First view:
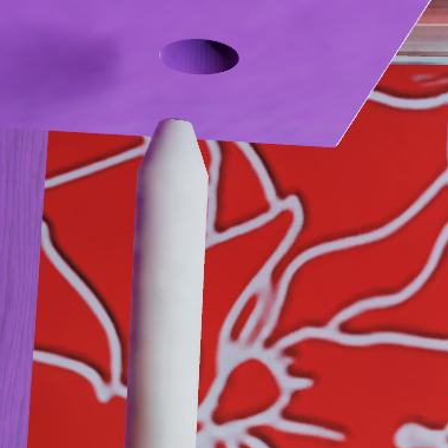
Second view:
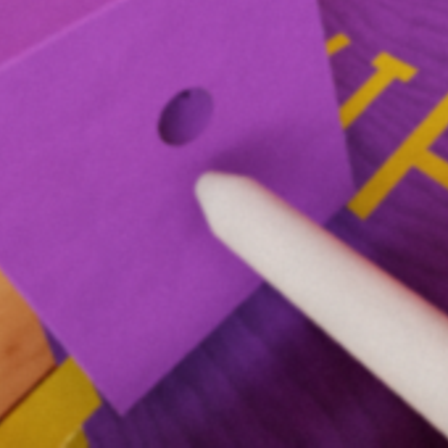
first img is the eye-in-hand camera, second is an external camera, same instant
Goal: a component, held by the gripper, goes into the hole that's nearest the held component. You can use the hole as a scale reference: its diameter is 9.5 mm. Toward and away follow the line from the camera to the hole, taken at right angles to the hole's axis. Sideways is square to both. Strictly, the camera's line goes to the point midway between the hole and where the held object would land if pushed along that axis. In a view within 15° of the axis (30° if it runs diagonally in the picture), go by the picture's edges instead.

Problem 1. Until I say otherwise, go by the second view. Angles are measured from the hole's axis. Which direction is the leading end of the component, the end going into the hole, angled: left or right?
left

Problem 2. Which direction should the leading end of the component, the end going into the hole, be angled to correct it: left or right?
right

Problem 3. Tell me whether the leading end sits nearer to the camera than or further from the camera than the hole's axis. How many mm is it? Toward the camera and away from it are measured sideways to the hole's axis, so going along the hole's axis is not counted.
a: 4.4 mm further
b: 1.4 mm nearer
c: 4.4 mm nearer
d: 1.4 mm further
d

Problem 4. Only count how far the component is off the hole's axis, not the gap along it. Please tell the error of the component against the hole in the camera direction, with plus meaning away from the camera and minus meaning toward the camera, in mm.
+1.4 mm
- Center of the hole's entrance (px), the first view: (199, 57)
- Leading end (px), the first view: (175, 121)
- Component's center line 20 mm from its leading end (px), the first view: (166, 299)
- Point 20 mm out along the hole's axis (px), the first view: (191, 222)
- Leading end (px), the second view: (205, 183)
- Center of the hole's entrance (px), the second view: (186, 117)
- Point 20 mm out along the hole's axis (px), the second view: (274, 200)
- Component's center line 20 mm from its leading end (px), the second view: (324, 276)
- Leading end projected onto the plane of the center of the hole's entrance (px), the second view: (169, 145)
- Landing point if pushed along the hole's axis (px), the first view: (179, 40)
